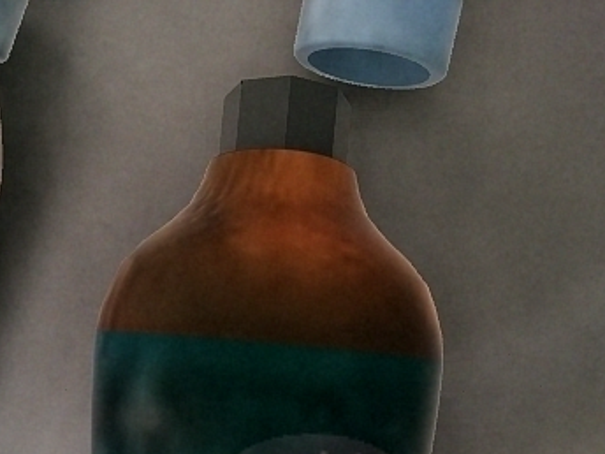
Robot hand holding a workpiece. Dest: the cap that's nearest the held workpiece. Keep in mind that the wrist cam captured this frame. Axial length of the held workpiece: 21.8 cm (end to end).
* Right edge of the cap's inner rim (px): [429, 78]
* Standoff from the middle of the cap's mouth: 9.4 mm
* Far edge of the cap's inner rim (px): [361, 83]
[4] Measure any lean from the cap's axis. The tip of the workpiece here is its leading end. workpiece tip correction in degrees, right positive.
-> 6
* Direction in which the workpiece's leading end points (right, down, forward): [0.09, -1.00, 0.04]
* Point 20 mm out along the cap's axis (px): [346, 172]
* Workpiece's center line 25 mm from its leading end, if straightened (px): [262, 231]
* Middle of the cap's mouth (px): [367, 68]
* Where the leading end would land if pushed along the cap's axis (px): [297, 51]
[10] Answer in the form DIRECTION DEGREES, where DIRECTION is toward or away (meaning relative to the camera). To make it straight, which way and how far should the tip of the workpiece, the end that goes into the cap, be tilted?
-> toward 10
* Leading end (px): [287, 102]
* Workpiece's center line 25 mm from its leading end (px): [276, 231]
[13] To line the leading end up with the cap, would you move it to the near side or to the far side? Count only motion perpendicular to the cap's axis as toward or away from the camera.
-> Far side
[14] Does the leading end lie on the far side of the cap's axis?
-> No
